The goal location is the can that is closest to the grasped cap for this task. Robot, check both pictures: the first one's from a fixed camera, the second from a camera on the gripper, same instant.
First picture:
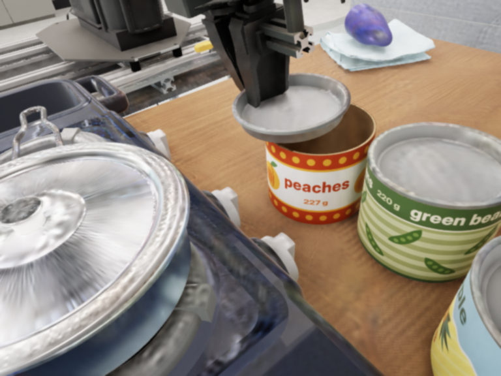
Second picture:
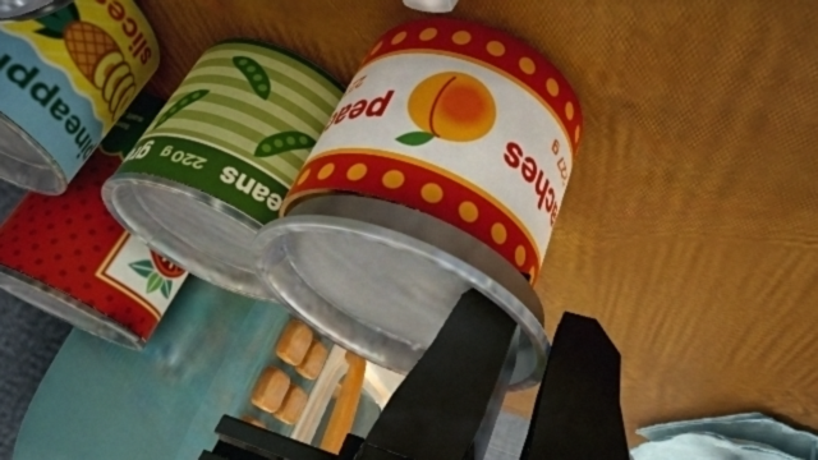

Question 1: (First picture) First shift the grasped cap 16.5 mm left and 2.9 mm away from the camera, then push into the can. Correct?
No. That move goes the wrong way. Swing the grasped cap's rear end 3.1 degrees right, pivoting on its leading end. Shift the grasped cap 16.5 mm right and 2.9 mm away from the camera. Then slide it straight in.
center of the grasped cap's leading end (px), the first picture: (290, 113)
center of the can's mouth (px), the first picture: (319, 124)
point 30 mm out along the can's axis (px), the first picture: (321, 75)
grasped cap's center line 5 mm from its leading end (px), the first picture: (290, 105)
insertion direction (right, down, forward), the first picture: [0.09, 0.75, 0.65]
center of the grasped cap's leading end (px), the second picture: (408, 284)
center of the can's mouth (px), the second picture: (399, 268)
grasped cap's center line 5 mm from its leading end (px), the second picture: (400, 303)
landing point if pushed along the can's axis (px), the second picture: (423, 248)
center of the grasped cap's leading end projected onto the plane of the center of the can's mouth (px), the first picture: (291, 126)
